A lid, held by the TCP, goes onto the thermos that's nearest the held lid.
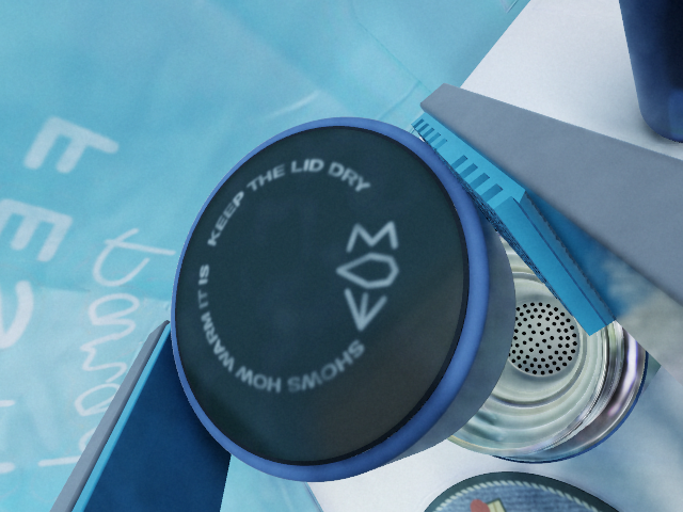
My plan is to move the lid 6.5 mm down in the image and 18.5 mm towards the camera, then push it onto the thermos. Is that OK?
No. Swing the lid's rear end 5 degrees down in the image and 7 degrees away from the camera, pivoting on its leading end. Then make that move, and slide it straight on.

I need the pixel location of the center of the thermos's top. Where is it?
(483, 339)

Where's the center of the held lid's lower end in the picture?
(366, 305)

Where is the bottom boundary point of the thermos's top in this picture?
(482, 455)

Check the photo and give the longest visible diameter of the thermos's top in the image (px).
232 px

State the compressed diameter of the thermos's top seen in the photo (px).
216 px

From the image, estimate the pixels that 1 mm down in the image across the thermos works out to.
4.3

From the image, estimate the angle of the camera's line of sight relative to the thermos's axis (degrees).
19 degrees

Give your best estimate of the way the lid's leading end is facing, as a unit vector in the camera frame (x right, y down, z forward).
[0.47, 0.23, 0.85]

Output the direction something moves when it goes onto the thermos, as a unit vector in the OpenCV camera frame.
[0.58, 0.13, 0.80]

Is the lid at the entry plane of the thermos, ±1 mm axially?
No

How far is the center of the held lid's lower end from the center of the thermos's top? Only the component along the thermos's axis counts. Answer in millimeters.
22.8 mm

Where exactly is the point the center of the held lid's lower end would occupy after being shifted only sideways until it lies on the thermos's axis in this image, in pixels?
(444, 340)

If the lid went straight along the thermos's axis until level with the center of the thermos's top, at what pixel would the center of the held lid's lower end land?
(413, 309)
